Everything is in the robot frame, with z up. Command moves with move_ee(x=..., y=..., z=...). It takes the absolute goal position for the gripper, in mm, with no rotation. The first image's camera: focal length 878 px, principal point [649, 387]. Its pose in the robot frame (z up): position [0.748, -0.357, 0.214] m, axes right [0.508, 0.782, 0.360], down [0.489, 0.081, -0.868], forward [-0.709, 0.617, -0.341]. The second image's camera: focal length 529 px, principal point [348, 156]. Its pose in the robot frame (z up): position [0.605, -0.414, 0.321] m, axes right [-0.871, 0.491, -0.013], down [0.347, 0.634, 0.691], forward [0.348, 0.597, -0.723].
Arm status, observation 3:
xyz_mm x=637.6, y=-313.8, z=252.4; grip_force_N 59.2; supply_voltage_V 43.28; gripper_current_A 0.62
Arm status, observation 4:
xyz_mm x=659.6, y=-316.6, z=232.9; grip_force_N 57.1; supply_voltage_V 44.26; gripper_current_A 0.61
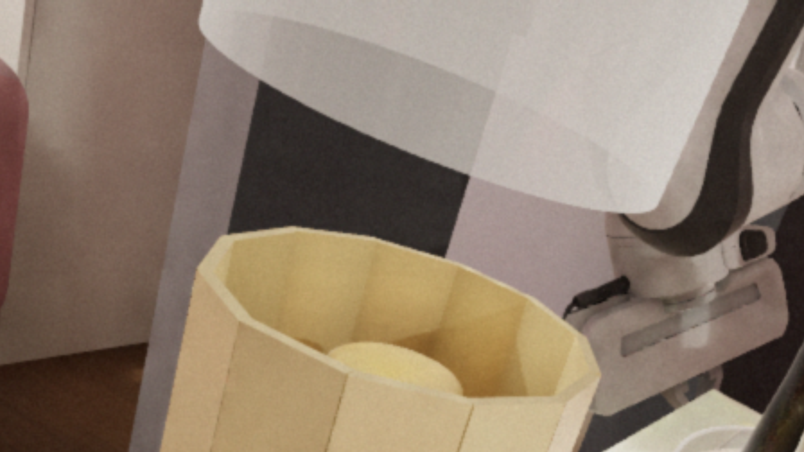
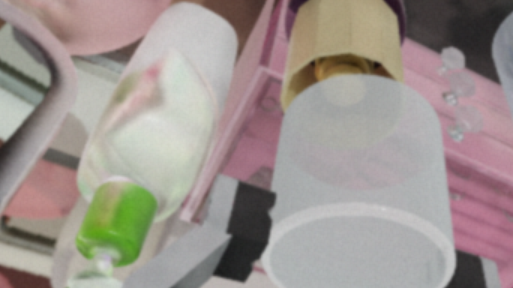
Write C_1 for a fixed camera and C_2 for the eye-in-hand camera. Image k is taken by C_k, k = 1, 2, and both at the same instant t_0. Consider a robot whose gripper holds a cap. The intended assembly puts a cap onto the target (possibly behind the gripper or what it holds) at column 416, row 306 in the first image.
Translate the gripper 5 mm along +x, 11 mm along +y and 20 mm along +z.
move_ee(x=664.6, y=-305.6, z=252.9)
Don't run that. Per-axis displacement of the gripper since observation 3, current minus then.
x=22.0, y=-2.8, z=-19.5
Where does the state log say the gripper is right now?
x=659.6, y=-316.6, z=232.9
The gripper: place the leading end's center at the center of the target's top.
move_ee(x=665.8, y=-316.7, z=212.6)
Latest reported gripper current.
0.61 A
